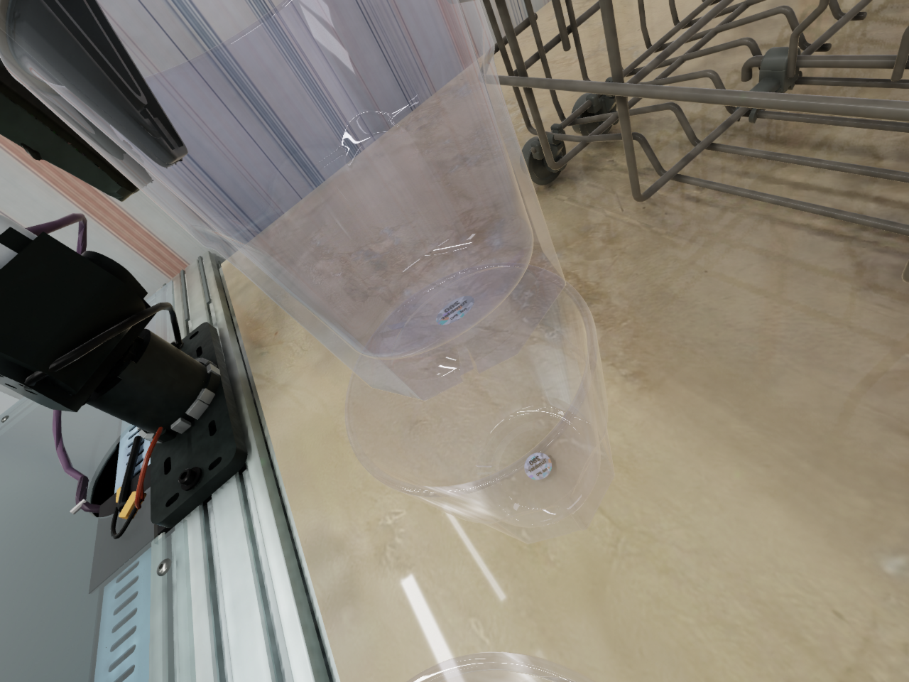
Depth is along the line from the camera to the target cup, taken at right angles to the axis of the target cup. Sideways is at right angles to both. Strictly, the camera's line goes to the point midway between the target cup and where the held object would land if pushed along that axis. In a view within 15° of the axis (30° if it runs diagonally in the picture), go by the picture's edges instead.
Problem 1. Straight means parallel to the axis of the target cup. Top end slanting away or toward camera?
away
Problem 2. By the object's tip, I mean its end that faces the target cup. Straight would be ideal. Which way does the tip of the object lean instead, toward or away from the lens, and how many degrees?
Toward the lens, 15°
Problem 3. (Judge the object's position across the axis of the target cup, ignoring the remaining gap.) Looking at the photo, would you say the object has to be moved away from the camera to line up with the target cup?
No
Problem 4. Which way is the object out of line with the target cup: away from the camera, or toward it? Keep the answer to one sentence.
It is out of line away from the camera.
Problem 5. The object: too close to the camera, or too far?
Too far
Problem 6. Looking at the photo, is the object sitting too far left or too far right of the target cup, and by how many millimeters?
Too far right, 8 mm
